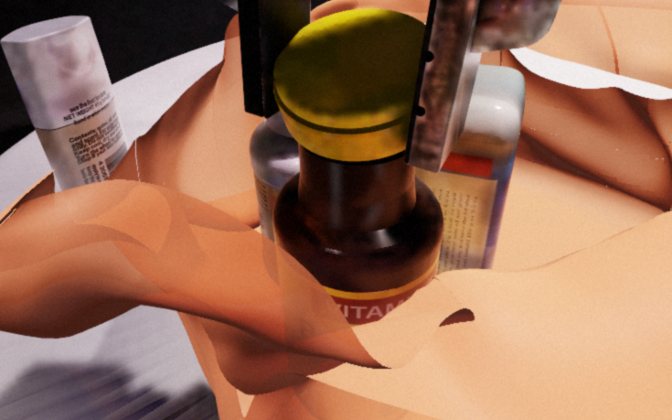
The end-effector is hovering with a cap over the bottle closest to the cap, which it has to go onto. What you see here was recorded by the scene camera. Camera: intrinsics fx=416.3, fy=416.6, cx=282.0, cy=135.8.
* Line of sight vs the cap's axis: 45 degrees
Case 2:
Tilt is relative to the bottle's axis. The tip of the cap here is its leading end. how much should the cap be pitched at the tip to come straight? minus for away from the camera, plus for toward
+20°
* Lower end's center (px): (359,98)
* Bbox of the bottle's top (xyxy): [297, 107, 418, 165]
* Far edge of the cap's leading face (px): (357,49)
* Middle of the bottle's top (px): (356,133)
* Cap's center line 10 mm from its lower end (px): (355,69)
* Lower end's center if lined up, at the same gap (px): (357,99)
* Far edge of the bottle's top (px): (357,107)
